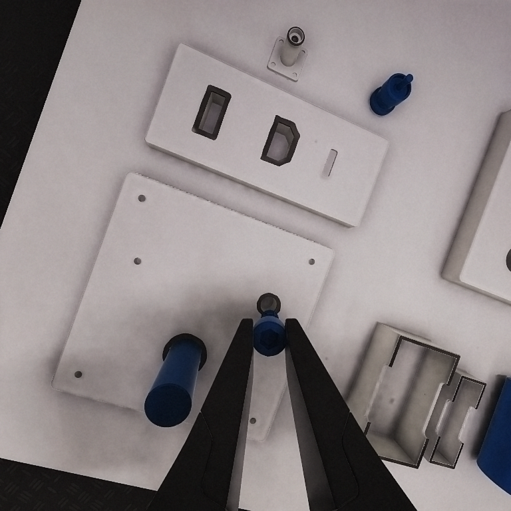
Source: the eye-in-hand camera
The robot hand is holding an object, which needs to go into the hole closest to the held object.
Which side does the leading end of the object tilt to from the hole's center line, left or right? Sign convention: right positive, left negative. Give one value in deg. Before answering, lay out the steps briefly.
Leading end at [269, 318]
20 mm back along its center line: [269, 331]
If it were straight, that would be at [279, 333]
The difference has a component of 9.6 px left
At about 2.51 px/mm, that's 9.6 / 2.51 = 3.8 mm
Its rear end leans asin(3.8 / 20) = 11° that way, so its leading end points right
So: 11

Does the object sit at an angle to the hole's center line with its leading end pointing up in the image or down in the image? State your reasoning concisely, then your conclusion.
Leading end at [269, 318]
20 mm back along its center line: [269, 331]
If it were straight, that would be at [279, 333]
The difference has a component of 1.9 px up in the image
At about 2.5 px/mm, that's 1.9 / 2.5 = 0.8 mm
Its rear end leans asin(0.8 / 20) = 2° that way, so its leading end points down in the image
So: down

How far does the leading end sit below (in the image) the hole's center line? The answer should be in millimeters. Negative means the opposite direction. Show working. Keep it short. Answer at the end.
Leading end at [269, 318], hole at [268, 305]
Gap along the axis ≈ 12.9 mm
Pushed straight in, it lands at [265, 310]
Its miss has a component of 5.4 px down in the image
Scale that way ≈ 1.89 px/mm
Offset = 5.4 / 1.89 = 2.9 mm
So: 2.9

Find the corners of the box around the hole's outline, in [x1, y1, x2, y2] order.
[260, 296, 277, 313]
